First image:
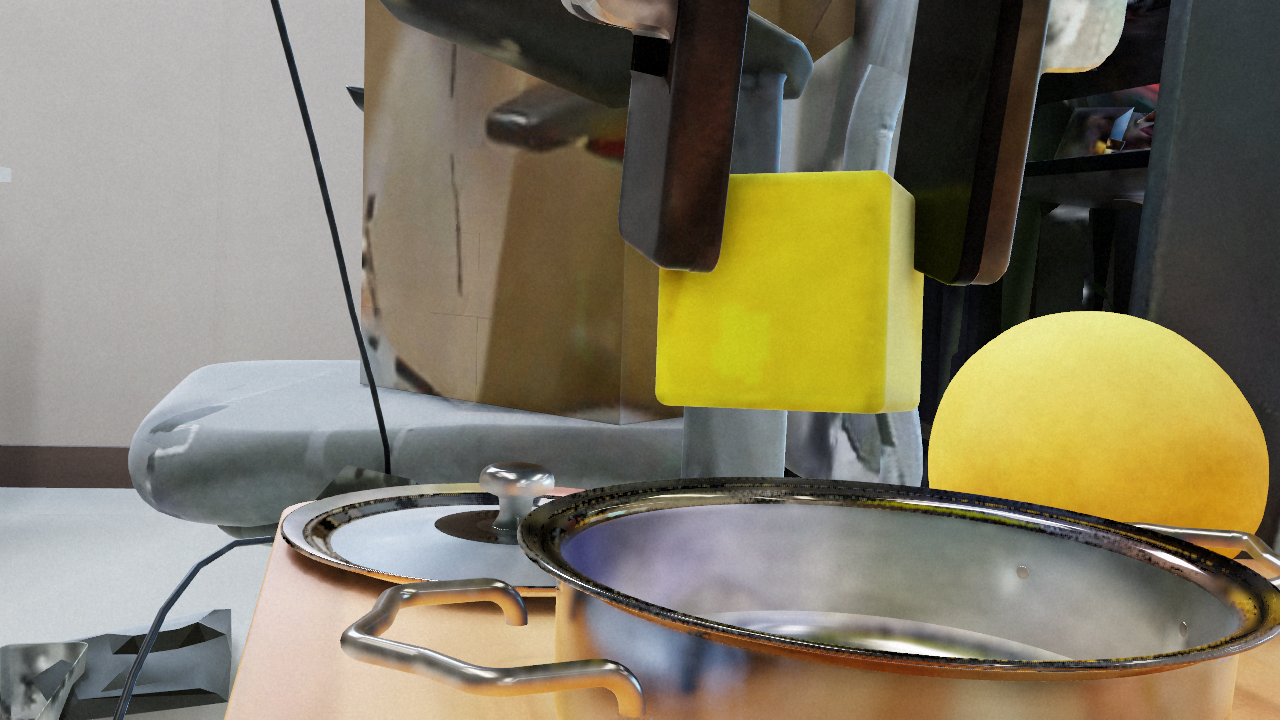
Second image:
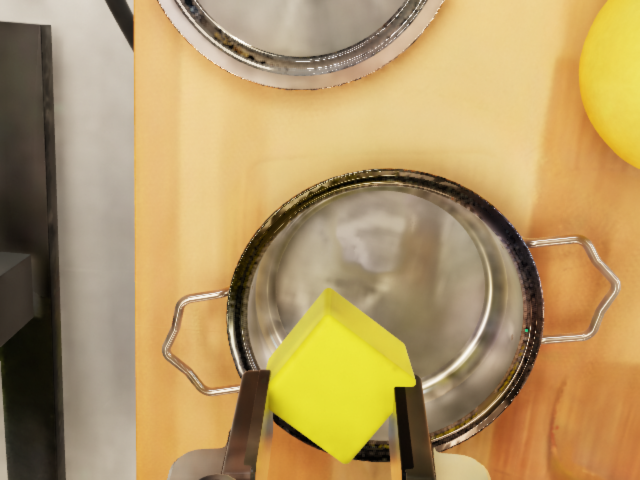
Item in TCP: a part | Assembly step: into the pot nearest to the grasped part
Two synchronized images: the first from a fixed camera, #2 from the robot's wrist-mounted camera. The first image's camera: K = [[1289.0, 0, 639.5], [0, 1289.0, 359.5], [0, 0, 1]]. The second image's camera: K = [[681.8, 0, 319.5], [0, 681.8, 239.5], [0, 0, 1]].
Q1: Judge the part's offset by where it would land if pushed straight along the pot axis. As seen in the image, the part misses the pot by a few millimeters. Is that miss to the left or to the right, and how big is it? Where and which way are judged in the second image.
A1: To the left, 15.2 mm
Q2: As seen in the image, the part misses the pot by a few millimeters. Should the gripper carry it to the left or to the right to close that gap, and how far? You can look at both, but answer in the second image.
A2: To the right, 15.2 mm
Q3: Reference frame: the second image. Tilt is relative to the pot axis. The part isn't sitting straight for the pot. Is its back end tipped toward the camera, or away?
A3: Toward
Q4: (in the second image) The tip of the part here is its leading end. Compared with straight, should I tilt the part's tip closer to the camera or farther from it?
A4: Closer to the camera.
